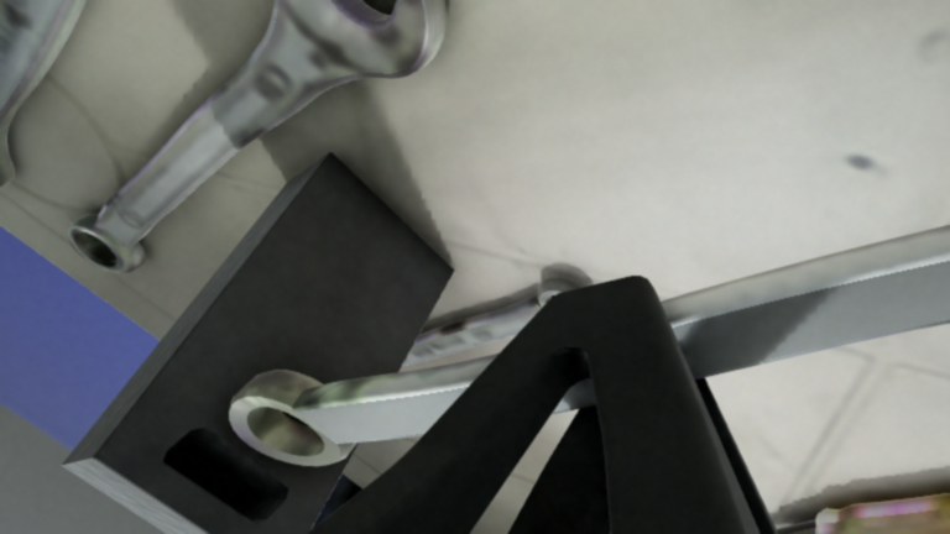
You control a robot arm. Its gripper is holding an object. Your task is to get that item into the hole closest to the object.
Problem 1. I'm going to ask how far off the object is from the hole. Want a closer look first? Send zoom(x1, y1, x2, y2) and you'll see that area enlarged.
zoom(30, 24, 540, 534)
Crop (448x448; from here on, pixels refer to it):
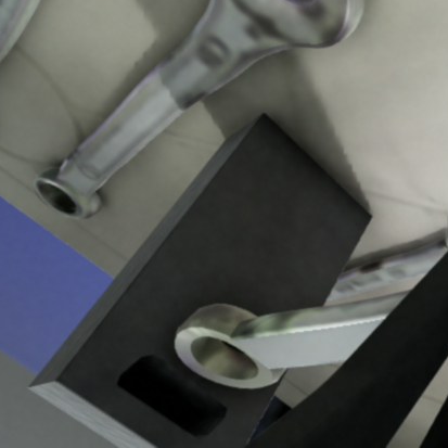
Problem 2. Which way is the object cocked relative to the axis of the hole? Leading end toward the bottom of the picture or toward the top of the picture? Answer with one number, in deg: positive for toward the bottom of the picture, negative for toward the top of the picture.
1
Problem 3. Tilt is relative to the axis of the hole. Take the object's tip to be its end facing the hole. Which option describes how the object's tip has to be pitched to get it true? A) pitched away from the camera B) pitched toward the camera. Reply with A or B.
A
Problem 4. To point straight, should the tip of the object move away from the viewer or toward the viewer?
away
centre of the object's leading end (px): (194, 354)
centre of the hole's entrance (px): (175, 395)
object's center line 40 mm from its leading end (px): (340, 321)
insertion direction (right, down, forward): [-0.64, 0.25, 0.73]
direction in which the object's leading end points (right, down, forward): [-0.83, 0.25, 0.49]
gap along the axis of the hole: 7 mm
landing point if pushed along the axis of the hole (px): (180, 357)
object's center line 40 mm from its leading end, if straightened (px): (292, 332)
